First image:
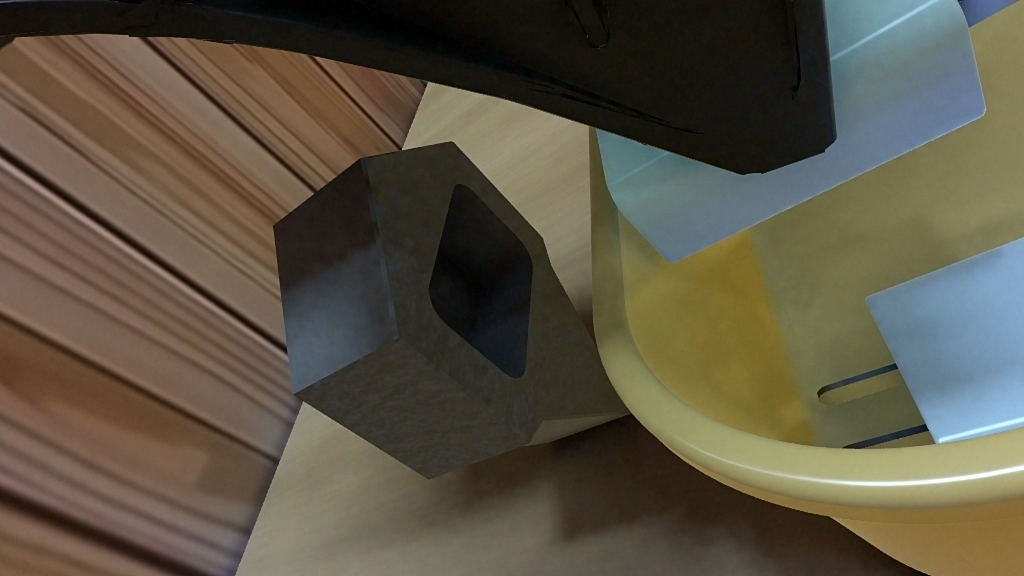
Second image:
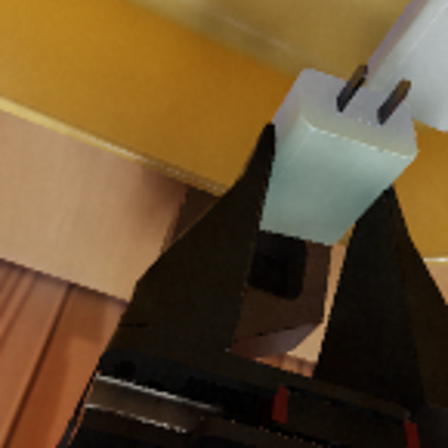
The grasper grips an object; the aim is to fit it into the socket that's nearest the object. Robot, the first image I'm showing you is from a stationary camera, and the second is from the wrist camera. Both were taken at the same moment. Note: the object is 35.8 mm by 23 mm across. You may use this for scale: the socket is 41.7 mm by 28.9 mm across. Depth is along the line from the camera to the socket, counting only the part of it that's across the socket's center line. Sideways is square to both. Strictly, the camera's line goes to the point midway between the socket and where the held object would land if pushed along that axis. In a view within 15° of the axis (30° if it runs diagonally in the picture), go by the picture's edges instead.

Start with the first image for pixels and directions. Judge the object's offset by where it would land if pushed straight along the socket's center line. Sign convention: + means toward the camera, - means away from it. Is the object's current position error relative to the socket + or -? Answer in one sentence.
The error is +.

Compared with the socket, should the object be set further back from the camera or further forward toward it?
Further back

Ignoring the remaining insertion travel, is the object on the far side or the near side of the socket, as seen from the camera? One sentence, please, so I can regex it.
It is on the near side.

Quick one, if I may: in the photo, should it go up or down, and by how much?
Down, 4.8 mm

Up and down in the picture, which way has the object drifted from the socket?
Up

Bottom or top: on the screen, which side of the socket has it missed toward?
top
